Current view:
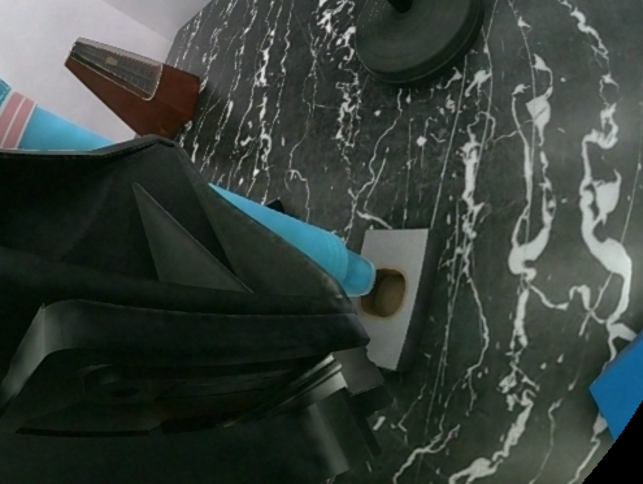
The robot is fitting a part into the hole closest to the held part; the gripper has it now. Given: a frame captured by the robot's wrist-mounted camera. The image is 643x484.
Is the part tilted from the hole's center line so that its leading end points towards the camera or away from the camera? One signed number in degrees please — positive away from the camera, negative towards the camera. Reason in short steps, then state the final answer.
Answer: If it were straight, the part would be seen about 34° from end-on
It's seen about 35° from end-on
Its rear end leans 35 - 34 = 1° away from the camera, so its leading end points towards the camera
Answer: -1

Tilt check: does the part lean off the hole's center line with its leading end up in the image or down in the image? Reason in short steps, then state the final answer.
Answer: Leading end at (364, 279)
20 mm back along its center line: (341, 273)
If it were straight, that would be at (342, 270)
The difference has a component of 2.5 px down in the image
At about 2.14 px/mm, that's 2.5 / 2.14 = 1.2 mm
Its rear end leans asin(1.2 / 20) = 3° that way, so its leading end points up in the image
Answer: up

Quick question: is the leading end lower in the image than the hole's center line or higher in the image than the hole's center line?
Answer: higher

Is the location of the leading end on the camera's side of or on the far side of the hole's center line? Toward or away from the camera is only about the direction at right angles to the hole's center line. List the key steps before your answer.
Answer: Leading end at (364, 279), hole at (382, 292)
Gap along the axis ≈ 11.7 mm
Pushed straight in, it lands at (375, 283)
Its miss has a component of 10.1 px away from the camera
Scale that way ≈ 1.54 px/mm
Offset = 10.1 / 1.54 = 6.6 mm
Answer: far side

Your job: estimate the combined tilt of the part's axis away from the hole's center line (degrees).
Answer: 3°
